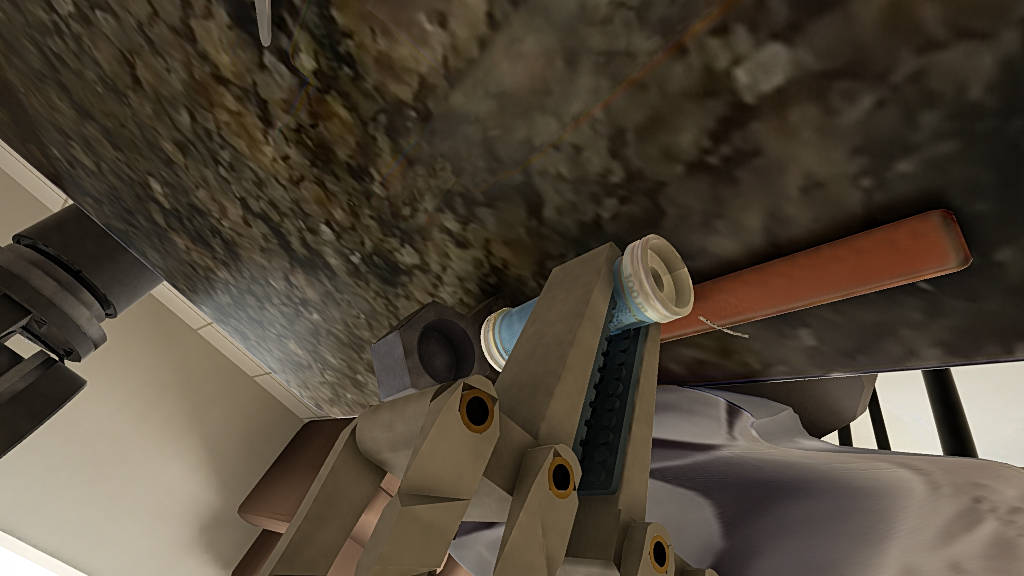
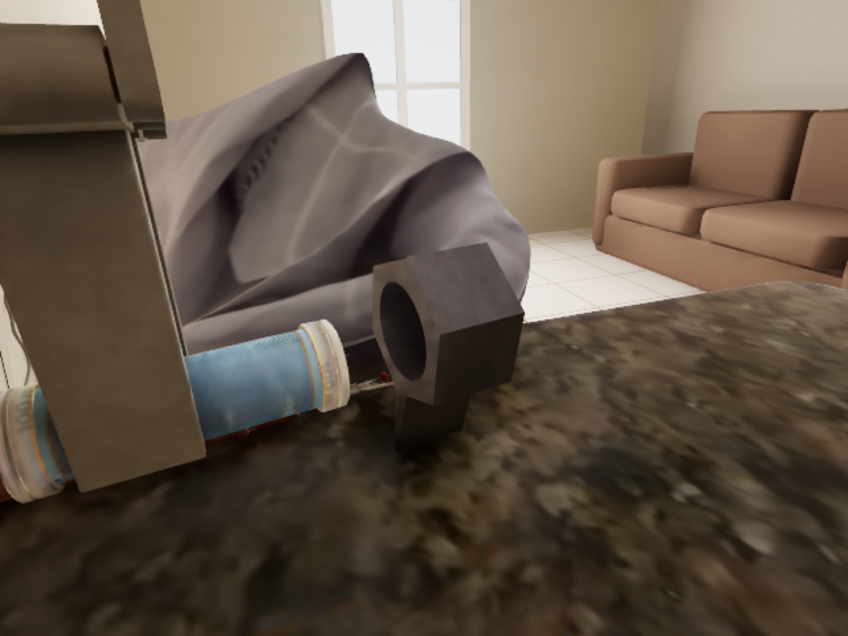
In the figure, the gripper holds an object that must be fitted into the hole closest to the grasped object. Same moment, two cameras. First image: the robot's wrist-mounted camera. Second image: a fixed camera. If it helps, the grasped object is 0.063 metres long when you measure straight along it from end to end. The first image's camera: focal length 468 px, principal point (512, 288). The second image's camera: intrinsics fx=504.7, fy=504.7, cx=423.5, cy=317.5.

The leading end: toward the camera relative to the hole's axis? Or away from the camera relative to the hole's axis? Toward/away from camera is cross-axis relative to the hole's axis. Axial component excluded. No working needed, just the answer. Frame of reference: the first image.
away

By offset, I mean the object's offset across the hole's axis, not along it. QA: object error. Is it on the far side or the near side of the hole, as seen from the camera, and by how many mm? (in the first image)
Far side, 13.4 mm
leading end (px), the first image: (504, 343)
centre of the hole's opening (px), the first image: (446, 351)
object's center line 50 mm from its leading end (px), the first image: (632, 290)
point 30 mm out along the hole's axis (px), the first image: (505, 323)
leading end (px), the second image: (335, 362)
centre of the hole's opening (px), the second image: (401, 331)
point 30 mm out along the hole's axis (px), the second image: (260, 366)
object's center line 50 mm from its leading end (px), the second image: (81, 427)
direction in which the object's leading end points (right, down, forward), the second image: [0.88, -0.21, 0.43]
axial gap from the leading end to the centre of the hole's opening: 11.8 mm
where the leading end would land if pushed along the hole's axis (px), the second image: (382, 349)
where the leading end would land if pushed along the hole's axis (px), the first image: (482, 352)
